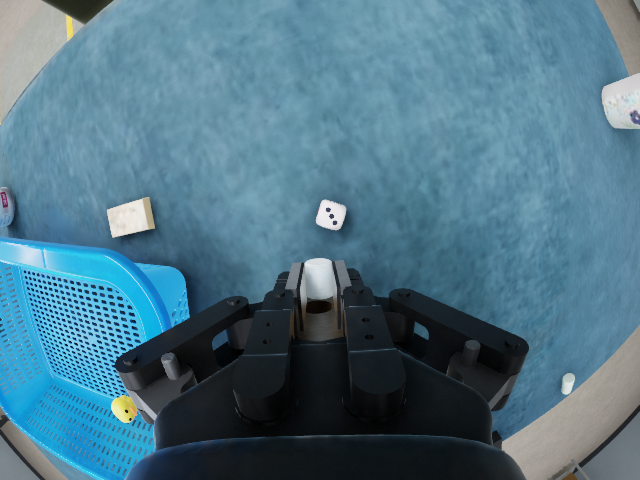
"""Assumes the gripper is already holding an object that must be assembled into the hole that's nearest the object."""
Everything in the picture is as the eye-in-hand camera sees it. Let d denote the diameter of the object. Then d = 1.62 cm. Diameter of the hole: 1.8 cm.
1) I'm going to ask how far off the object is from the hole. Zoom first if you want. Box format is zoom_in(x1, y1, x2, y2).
zoom_in(260, 250, 360, 350)
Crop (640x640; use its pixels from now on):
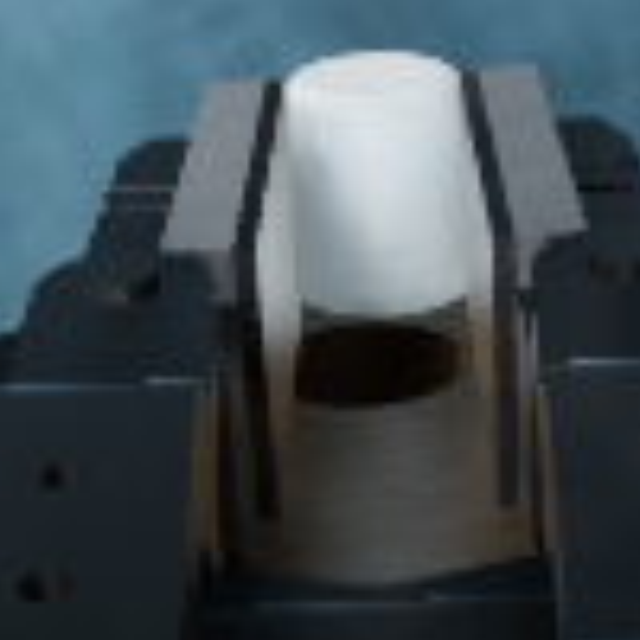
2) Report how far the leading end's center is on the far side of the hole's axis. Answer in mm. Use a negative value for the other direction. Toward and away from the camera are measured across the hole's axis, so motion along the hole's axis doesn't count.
-2.2
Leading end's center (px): (382, 279)
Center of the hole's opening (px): (365, 363)
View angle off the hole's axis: 65°
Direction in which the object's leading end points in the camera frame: [0.04, 0.98, 0.21]
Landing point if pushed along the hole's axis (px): (387, 372)
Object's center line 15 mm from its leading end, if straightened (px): (374, 115)
